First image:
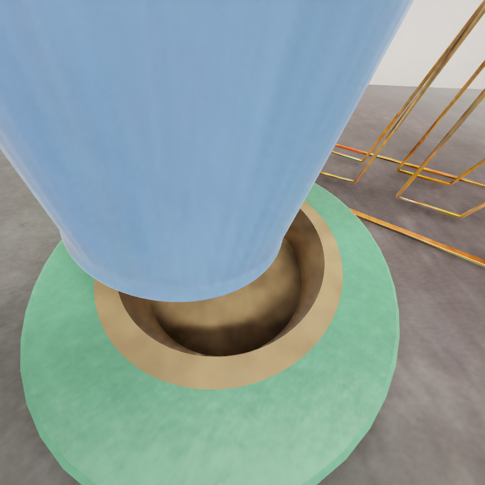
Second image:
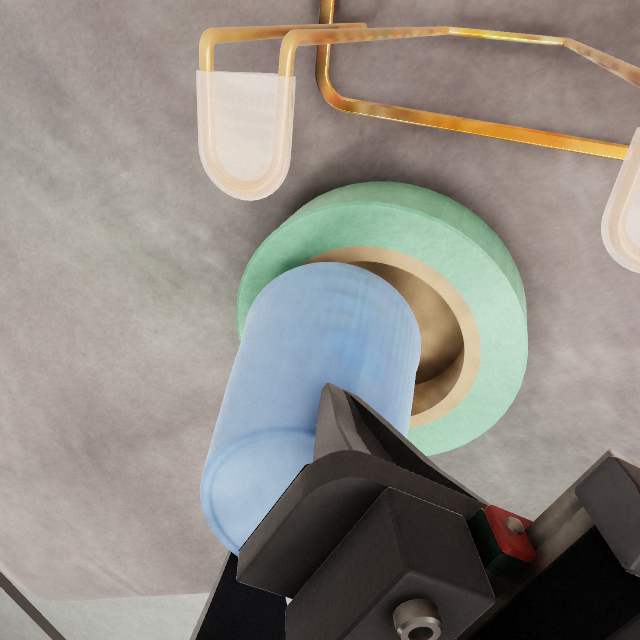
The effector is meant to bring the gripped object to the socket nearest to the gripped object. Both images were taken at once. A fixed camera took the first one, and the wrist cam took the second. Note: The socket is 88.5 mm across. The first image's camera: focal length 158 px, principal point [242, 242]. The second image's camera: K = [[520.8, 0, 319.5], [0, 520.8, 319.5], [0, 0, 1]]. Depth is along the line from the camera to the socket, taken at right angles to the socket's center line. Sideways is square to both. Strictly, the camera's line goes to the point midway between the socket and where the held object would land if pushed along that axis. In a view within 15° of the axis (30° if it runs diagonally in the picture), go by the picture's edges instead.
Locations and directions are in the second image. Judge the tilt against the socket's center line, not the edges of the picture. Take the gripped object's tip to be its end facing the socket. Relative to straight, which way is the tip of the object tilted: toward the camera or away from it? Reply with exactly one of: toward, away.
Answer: away
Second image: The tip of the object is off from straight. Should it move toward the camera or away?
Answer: toward
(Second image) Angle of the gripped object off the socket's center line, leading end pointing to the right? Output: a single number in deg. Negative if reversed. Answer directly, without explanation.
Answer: -8
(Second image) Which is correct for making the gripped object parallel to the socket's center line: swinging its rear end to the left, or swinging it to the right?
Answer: Left
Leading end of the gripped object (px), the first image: [193, 204]
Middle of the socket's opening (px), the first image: [224, 237]
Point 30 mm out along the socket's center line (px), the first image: [219, 176]
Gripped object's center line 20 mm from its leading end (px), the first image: [195, 160]
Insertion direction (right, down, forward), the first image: [-0.04, 0.58, 0.81]
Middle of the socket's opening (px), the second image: [369, 346]
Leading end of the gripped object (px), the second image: [330, 346]
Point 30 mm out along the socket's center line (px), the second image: [354, 382]
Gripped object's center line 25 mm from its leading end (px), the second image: [325, 372]
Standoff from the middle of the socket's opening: 10 mm
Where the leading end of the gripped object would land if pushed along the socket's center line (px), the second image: [336, 336]
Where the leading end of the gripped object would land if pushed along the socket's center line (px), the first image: [198, 220]
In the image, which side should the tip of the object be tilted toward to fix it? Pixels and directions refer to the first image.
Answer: Right
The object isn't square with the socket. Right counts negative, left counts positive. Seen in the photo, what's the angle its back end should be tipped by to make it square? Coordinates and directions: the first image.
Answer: 13°
